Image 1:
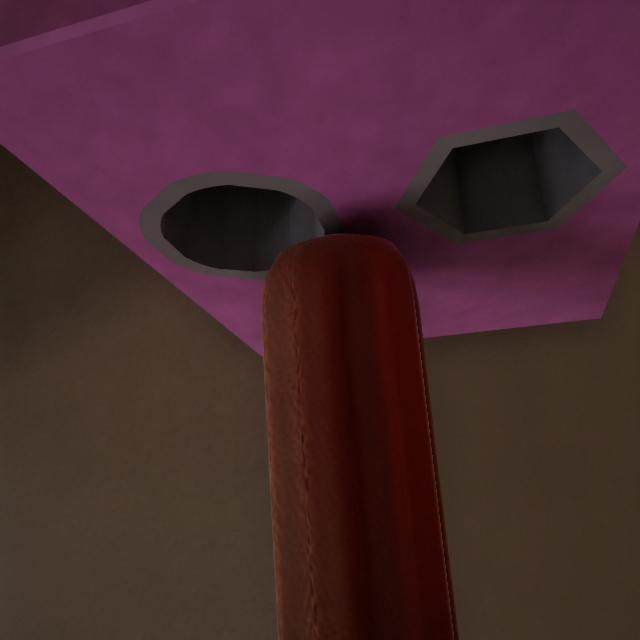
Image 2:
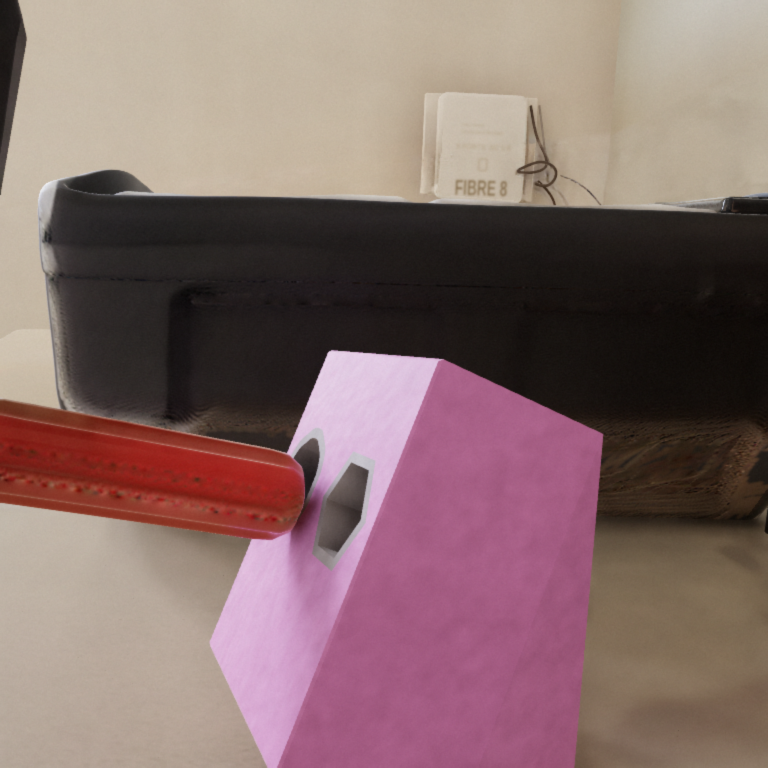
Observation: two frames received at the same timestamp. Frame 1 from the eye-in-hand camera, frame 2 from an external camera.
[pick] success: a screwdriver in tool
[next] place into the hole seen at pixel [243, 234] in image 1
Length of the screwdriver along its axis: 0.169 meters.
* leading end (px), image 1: (334, 242)
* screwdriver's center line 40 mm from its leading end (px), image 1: (367, 610)
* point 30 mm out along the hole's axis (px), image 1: (230, 495)
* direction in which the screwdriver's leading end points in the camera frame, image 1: [-0.08, -0.97, 0.23]
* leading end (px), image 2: (300, 500)
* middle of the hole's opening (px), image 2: (298, 480)
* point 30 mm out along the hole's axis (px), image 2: (164, 430)
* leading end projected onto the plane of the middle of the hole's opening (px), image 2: (306, 502)
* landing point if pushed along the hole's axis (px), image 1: (334, 232)
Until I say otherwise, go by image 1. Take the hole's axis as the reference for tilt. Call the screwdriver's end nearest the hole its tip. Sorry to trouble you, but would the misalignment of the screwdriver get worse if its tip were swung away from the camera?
No
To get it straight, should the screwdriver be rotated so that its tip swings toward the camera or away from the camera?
Away from the camera
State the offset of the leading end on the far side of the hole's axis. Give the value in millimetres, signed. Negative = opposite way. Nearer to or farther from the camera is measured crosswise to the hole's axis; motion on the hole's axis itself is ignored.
-0.9
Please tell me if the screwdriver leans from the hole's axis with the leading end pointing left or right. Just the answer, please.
left
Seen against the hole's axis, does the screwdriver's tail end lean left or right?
right
